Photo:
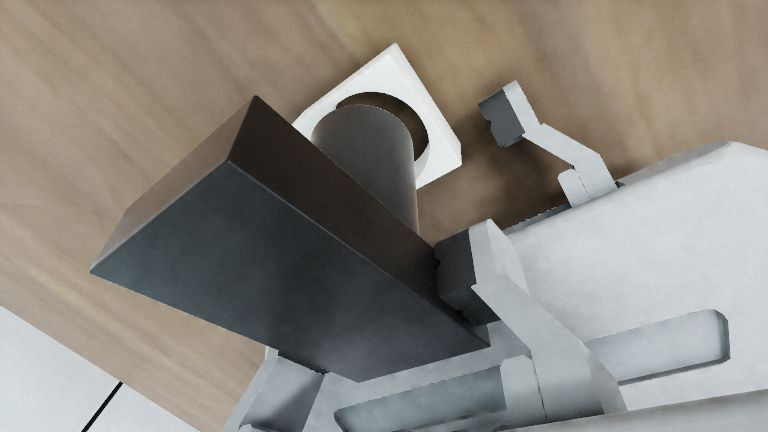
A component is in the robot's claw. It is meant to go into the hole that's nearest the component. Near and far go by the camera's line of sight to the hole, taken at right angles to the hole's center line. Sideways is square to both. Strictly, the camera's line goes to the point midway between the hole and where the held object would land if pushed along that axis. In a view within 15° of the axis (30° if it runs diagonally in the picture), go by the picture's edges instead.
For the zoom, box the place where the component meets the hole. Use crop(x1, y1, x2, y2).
crop(130, 30, 500, 400)
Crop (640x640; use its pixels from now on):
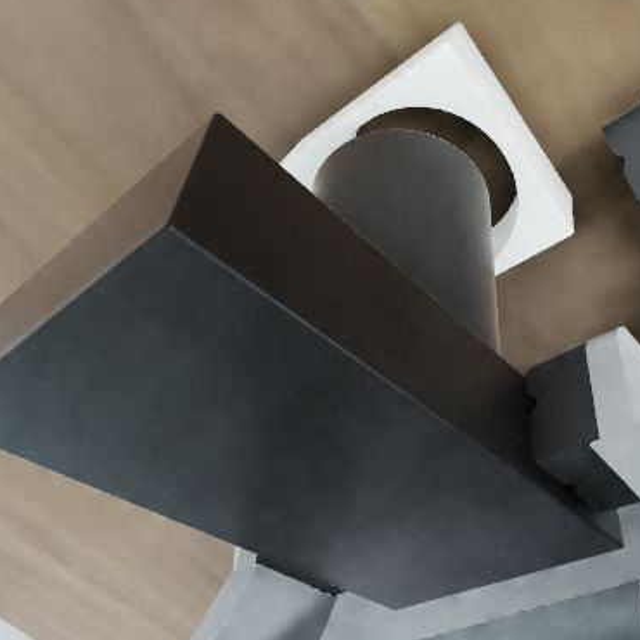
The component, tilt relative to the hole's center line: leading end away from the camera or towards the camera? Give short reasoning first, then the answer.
Leading end at [400, 205]
50 mm back along its center line: [386, 412]
If it were straight, that would be at [333, 354]
The difference has a component of 42.8 px away from the camera
At about 5.04 px/mm, that's 42.8 / 5.04 = 8.5 mm
Its rear end leans asin(8.5 / 50) = 10° that way, so its leading end points towards the camera
Answer: Towards
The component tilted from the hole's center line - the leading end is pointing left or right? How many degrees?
12° left
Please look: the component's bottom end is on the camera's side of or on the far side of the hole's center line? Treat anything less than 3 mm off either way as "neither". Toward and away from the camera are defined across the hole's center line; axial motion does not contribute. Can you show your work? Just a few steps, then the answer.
Leading end at [400, 205], hole at [422, 202]
Gap along the axis ≈ 9.3 mm
Pushed straight in, it lands at [409, 187]
Its miss has a component of 7.9 px towards the camera
Scale that way ≈ 4.23 px/mm
Offset = 7.9 / 4.23 = 1.9 mm
Answer: neither
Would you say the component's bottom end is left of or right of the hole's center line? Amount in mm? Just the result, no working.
3.9 mm left
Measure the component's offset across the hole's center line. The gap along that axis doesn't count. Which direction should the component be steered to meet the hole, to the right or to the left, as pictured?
It should be steered to the right.
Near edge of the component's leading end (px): [433, 134]
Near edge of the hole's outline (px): [459, 116]
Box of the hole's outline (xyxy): [330, 107, 517, 283]
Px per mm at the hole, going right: 4.6
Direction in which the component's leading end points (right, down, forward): [0.01, -0.75, 0.66]
